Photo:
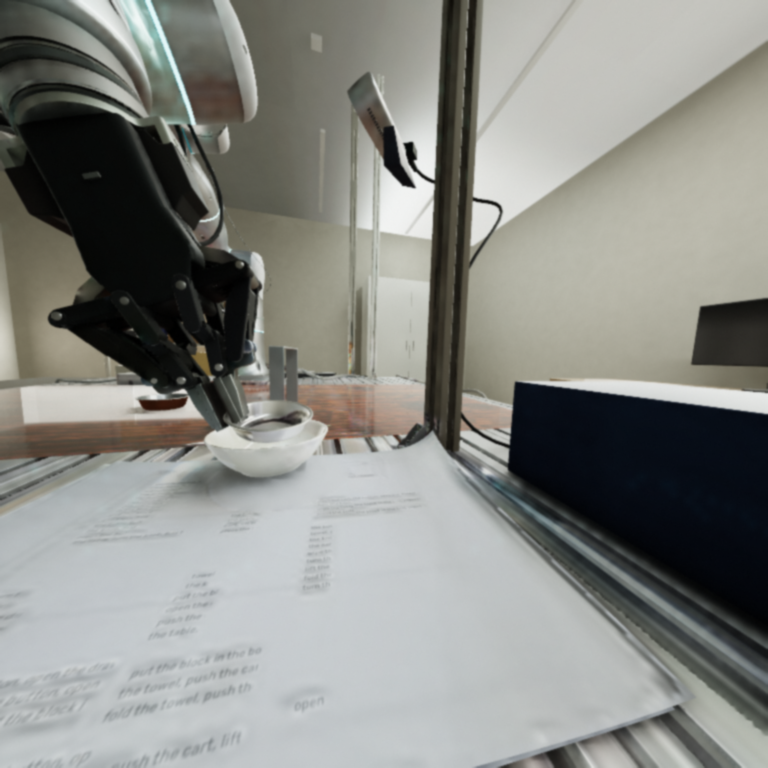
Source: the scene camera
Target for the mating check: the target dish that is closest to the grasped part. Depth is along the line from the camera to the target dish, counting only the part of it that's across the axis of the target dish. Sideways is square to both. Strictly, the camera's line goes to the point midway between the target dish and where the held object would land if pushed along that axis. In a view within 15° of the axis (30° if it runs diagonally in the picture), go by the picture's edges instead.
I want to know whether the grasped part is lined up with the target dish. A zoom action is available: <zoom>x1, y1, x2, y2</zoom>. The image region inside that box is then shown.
<zoom>110, 330, 400, 620</zoom>
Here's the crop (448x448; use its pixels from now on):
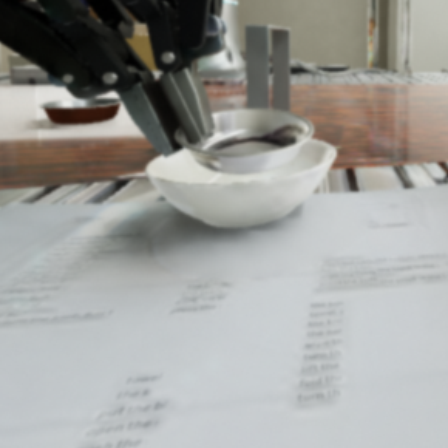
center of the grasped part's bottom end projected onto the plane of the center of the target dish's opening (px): x=249, y=169

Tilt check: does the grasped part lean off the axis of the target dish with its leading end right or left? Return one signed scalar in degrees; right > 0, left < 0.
-1

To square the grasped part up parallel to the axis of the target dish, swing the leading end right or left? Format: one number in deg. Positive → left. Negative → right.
-1
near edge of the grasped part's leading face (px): x=249, y=176
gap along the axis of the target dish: 7.7 mm
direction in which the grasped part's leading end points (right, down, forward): [-0.12, 0.96, 0.25]
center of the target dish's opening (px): x=249, y=156

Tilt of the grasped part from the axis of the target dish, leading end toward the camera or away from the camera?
away
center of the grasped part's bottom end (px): x=249, y=155

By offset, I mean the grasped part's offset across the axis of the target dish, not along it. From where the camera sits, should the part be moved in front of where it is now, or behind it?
behind
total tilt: 10 degrees
